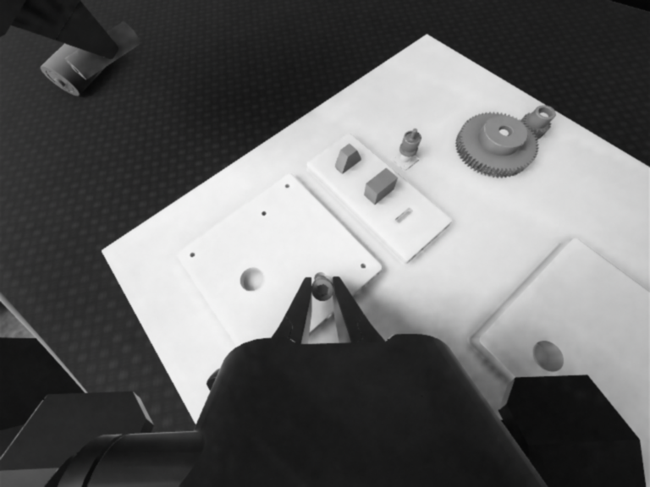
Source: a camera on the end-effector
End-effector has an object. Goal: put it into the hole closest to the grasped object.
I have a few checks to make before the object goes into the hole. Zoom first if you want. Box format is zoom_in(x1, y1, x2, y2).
zoom_in(270, 230, 370, 330)
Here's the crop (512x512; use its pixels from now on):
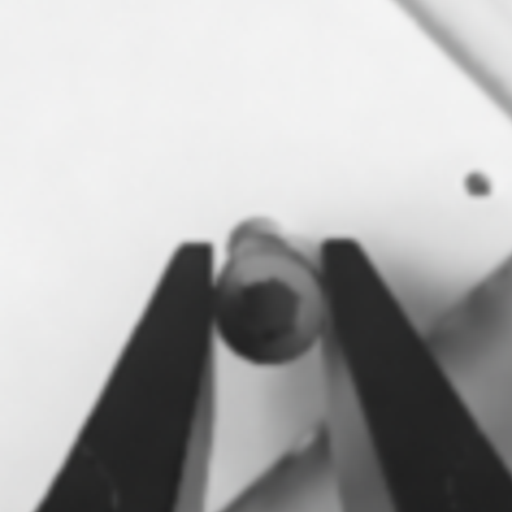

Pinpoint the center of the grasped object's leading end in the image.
x=262, y=263

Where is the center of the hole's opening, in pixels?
x=259, y=248

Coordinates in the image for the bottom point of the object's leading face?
x=262, y=293

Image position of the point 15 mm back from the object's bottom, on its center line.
x=266, y=286

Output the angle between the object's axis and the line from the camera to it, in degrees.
11

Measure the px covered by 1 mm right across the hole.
7.2

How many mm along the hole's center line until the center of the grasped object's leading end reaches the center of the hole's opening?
Unclear when looking along the axis: about 1 to 20 mm. A side view would settle it.

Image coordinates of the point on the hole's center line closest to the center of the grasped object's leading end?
x=258, y=241

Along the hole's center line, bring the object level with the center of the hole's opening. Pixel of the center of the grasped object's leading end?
x=264, y=268

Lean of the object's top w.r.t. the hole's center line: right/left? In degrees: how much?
5° right

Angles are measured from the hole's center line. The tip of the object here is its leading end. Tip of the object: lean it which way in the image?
Right

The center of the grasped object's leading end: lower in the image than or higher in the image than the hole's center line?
Lower

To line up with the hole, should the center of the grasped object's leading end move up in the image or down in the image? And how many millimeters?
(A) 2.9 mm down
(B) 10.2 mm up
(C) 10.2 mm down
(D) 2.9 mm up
D

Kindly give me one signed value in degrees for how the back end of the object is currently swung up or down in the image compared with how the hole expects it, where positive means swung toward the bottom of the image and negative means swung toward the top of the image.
+24°

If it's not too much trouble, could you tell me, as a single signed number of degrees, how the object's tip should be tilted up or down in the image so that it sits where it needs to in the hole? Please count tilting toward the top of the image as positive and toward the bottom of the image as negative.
-24°
